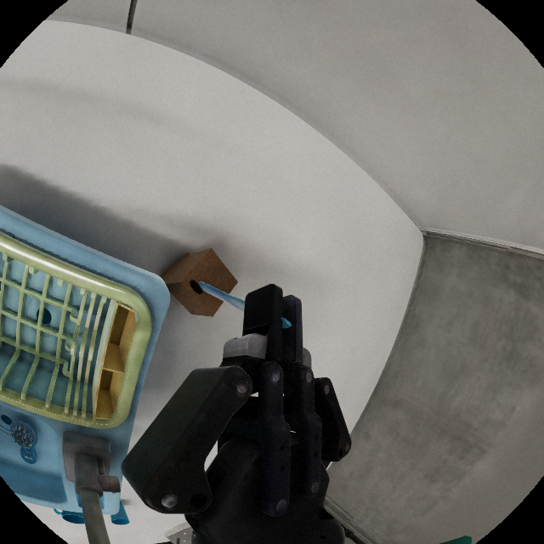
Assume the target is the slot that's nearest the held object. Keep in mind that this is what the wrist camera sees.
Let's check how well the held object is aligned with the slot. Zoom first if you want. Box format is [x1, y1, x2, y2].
[150, 220, 250, 320]
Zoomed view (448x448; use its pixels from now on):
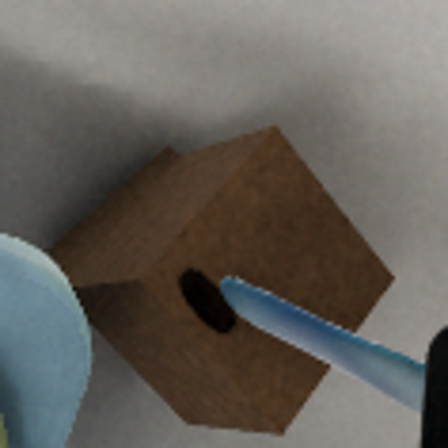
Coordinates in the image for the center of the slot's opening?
(207, 301)
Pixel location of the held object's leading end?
(228, 293)
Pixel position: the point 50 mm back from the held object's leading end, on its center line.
(369, 363)
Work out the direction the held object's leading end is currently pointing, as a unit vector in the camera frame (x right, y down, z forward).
[-0.66, -0.15, 0.74]
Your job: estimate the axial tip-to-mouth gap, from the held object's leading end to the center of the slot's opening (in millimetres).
21 mm
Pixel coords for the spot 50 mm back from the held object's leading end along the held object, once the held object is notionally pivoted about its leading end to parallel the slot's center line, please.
(400, 278)
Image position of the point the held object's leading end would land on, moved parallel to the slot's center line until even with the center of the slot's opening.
(177, 298)
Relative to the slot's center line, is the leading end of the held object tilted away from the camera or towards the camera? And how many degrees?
Away, 7 degrees
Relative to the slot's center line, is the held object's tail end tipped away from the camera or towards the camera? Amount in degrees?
Towards, 7 degrees
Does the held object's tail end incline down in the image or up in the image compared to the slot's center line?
Down
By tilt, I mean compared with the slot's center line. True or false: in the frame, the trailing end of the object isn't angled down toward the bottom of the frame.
False
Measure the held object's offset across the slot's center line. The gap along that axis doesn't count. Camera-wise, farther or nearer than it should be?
Nearer
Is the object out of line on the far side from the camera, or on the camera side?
On the camera side, 7 mm.
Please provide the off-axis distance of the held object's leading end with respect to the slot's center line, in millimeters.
7 mm
